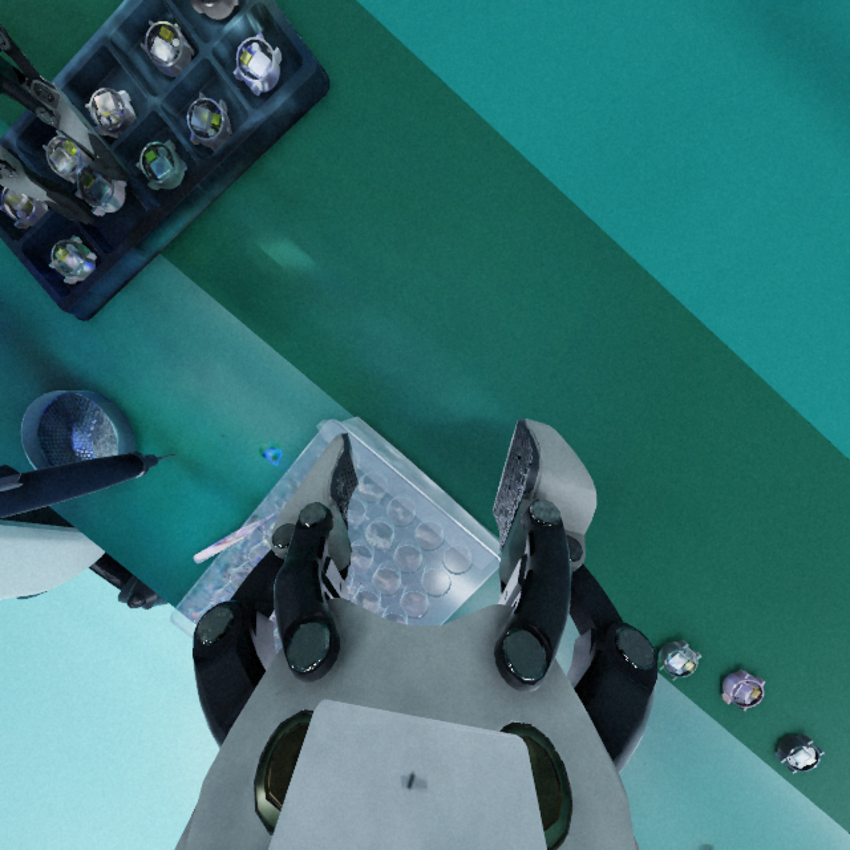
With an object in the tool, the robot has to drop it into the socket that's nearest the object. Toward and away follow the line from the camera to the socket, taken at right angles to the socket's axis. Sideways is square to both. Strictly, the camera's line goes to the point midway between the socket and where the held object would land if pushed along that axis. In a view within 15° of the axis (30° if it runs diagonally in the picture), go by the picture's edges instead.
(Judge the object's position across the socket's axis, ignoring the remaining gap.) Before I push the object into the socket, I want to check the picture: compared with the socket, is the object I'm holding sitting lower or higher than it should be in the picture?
higher
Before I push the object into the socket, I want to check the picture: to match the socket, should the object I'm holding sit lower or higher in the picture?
lower
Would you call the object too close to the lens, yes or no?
Yes
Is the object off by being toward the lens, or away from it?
Toward the lens, 6 mm.
